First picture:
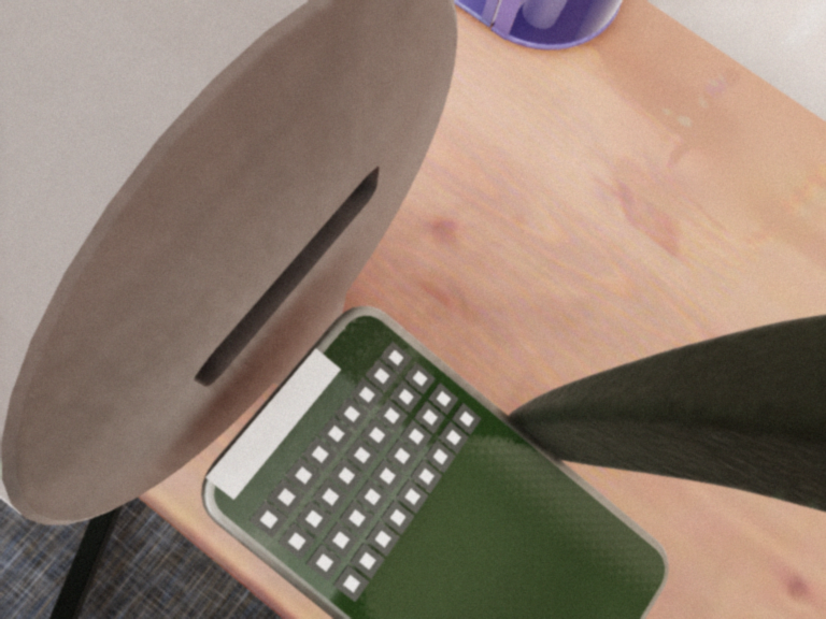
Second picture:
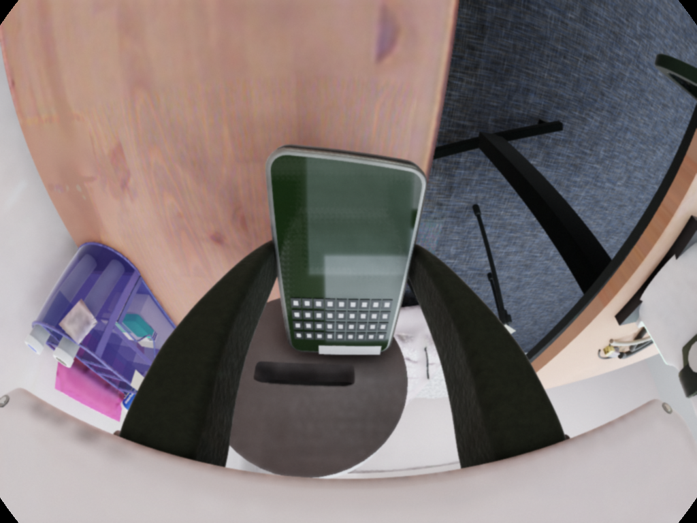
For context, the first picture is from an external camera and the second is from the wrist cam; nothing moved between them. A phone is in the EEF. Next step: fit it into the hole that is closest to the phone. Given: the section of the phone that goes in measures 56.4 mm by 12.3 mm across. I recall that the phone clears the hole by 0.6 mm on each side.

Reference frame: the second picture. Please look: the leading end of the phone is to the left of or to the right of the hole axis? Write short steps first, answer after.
Leading end at x=340, y=347, hole at x=303, y=374
Gap along the axis ≈ 9.3 mm
Pushed straight in, it lands at x=340, y=355
Its miss has a component of 40.1 px to the right
Scale that way ≈ 1.75 px/mm
Offset = 40.1 / 1.75 = 22.9 mm
Answer: Right

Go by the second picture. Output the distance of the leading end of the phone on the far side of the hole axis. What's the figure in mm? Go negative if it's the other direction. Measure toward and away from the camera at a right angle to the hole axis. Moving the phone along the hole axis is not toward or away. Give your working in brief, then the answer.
The second picture: leading end at x=340, y=347, hole at x=303, y=374
The first picture: leading end at x=274, y=388, hole at x=296, y=272
Let g be the gap along the axis, d the offset away from the second picture's camera, and s the offset to the right in the second picture
s ≈ 22.9 mm
In the second picture it looks 7.6 mm out along the axis: 0.4 g + 0.9 d - 0.16 s = 7.6
In the first picture it looks 11.0 mm out along the axis: 0.96 g + 0.28 d - 0.01 s = 11.0
Solving: g = 9.2 mm, d = 8.4 mm
Answer: +8.4

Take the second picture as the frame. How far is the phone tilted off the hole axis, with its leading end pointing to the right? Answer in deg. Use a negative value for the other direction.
-4

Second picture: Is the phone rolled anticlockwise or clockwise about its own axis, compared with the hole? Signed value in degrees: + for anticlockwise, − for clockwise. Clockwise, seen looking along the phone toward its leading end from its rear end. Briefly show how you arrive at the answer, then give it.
Across its leading end, its midline runs from x=297, y=346 to x=383, y=347
Matched to the hole, that would run from x=298, y=346 to x=383, y=347
So it's rolled about 1° anticlockwise
Answer: +1

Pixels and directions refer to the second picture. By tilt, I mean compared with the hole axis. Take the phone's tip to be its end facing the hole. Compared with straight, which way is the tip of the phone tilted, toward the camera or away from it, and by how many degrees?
Toward the camera, 13°

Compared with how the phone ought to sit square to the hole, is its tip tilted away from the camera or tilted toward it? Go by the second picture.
Toward it
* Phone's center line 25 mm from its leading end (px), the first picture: x=362, y=457
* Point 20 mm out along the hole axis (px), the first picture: x=374, y=327
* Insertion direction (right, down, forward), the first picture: [-0.81, -0.58, 0.06]
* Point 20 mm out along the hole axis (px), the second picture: x=298, y=359
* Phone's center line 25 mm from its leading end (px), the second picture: x=340, y=315
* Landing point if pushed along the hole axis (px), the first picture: x=241, y=363
